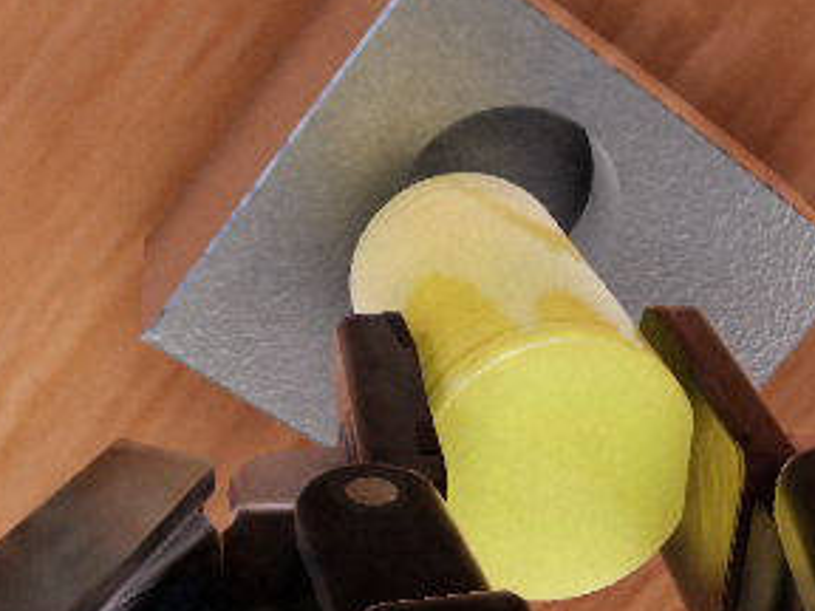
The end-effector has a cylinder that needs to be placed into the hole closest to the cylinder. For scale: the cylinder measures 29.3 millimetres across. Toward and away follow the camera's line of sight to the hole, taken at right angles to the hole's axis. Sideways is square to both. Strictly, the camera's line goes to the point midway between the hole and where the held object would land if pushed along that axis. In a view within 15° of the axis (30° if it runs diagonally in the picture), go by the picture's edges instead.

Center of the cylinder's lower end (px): (459, 278)
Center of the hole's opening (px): (509, 216)
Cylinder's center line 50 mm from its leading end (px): (538, 433)
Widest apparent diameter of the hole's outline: 231 px
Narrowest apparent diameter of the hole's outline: 211 px
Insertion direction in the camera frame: [-0.05, -0.43, 0.90]
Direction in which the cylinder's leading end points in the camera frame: [-0.04, -0.35, 0.94]
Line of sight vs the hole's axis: 24°

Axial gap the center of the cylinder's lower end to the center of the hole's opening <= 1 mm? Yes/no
No
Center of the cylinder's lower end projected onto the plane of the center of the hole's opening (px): (450, 255)

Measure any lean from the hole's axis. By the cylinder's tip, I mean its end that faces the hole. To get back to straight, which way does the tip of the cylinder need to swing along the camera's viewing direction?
Toward the camera

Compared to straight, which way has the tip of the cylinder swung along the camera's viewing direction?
Away from the camera

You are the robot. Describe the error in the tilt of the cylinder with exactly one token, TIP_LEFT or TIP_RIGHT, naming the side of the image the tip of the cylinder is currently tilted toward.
TIP_LEFT

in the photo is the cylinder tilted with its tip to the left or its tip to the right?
left

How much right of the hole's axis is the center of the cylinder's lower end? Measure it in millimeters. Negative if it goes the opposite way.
-9.7

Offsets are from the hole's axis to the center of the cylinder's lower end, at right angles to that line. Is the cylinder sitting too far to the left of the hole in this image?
Yes

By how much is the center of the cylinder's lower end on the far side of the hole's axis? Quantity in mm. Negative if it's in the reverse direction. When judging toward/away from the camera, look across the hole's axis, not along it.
1.5
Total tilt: 5°
